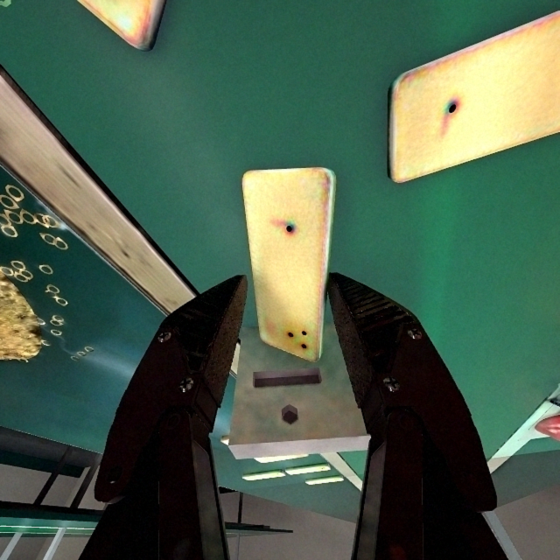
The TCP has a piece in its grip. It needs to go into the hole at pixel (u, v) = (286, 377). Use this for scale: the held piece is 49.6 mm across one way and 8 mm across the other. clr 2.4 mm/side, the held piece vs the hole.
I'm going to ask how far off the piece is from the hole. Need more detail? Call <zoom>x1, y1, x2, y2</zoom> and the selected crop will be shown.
<zoom>160, 140, 470, 450</zoom>
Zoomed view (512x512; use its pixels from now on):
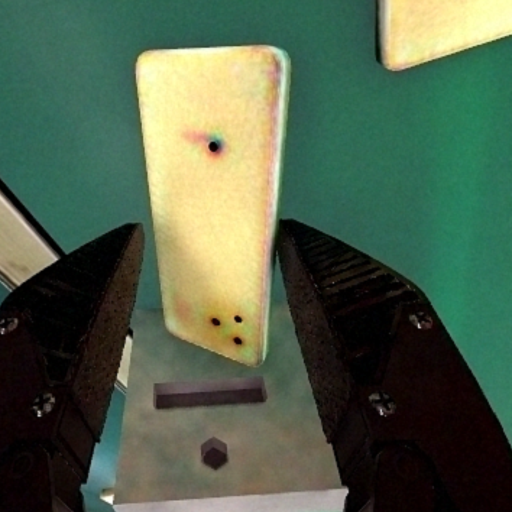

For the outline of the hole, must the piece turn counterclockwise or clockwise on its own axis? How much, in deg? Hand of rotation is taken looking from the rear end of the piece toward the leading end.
Counterclockwise, 32 degrees

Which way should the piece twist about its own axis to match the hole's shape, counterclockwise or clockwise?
Counterclockwise

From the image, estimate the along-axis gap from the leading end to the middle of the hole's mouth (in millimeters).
23.6 mm

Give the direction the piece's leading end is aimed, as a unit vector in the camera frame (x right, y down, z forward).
[0.04, 0.88, 0.48]

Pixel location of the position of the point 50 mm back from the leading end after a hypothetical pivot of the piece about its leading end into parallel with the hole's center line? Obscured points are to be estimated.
(212,267)

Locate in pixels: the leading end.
(213,345)

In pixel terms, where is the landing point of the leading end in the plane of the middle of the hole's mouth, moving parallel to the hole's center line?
(214,373)

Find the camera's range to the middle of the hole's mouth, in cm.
18.3 cm

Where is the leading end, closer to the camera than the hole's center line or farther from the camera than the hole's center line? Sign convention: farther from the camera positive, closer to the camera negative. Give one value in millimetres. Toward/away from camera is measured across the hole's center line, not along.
10.0

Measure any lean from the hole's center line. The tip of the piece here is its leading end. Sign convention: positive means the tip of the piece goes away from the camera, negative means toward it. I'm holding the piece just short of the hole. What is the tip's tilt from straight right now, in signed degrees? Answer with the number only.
-9

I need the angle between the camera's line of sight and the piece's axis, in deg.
43 degrees

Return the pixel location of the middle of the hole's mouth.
(209,392)

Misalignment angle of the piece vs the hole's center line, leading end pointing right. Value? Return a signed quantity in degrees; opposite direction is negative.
0

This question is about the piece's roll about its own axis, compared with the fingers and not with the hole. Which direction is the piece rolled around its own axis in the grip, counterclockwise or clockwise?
Clockwise

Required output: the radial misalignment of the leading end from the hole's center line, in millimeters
10.3 mm
